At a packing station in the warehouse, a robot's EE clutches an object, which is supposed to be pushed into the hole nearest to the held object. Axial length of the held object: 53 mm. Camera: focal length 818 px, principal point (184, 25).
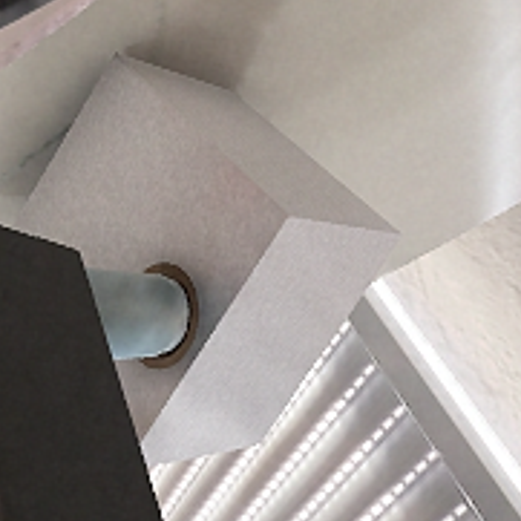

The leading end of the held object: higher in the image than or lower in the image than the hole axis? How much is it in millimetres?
higher, 0.1 mm
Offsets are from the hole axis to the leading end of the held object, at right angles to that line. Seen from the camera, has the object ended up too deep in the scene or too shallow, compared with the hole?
Too shallow
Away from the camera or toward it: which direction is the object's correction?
Away from the camera.
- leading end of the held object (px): (162, 314)
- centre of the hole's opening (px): (160, 315)
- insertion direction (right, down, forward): [0.64, 0.26, 0.73]
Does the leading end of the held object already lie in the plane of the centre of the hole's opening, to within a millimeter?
no
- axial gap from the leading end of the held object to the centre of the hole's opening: 4.1 mm
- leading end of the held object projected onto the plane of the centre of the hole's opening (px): (176, 314)
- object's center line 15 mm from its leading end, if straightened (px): (109, 314)
